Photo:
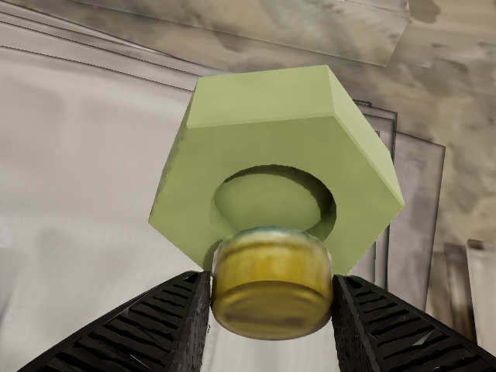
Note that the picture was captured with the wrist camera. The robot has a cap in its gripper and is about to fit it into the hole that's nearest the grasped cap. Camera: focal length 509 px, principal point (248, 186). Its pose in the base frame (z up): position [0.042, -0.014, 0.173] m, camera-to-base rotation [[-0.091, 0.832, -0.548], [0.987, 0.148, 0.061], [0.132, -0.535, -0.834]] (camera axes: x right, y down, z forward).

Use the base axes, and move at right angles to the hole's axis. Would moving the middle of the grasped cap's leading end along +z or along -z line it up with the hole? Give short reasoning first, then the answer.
Move right ≈ -0.1 mm, along [-0.05, 0.98, 0.17]
Move farther from the camera ≈ -4.6 mm, along [0.30, 0.17, -0.94]
z: -0.1 × 0.17 + -4.6 × -0.94 = 4.3 mm
Answer: +z

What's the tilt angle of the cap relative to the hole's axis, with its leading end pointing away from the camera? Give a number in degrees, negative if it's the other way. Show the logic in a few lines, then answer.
Leading end at (272, 262)
10 mm back along its center line: (271, 299)
If it were straight, that would be at (271, 295)
The difference has a component of 3.7 px farther from the camera
At about 2.82 px/mm, that's 3.7 / 2.82 = 1.3 mm
Its rear end leans asin(1.3 / 10) = 7° that way, so its leading end points closer to the camera
Answer: -7

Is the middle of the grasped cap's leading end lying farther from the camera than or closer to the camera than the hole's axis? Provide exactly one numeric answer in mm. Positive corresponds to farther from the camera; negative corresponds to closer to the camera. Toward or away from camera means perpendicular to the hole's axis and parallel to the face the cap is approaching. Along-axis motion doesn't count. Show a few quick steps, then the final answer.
Leading end at (272, 262), hole at (272, 215)
Gap along the axis ≈ 11.7 mm
Pushed straight in, it lands at (272, 228)
Its miss has a component of 13.1 px farther from the camera
Scale that way ≈ 2.87 px/mm
Offset = 13.1 / 2.87 = 4.6 mm
Answer: 4.6

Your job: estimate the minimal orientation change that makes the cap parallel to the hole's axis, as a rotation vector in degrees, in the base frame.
[1, -7, -2]

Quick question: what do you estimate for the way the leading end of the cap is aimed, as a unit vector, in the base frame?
[-0.98, -0.03, -0.18]

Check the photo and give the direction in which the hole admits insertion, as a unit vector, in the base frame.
[-0.95, 0.00, -0.30]

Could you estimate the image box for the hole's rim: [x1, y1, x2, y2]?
[208, 164, 336, 259]

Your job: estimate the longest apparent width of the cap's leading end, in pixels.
118 px

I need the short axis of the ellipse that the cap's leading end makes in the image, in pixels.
69 px

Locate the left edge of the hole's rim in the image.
(208, 214)

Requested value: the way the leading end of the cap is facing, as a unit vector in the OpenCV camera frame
[0.03, -0.73, 0.69]

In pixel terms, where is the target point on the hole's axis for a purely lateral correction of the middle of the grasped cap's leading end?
(271, 249)
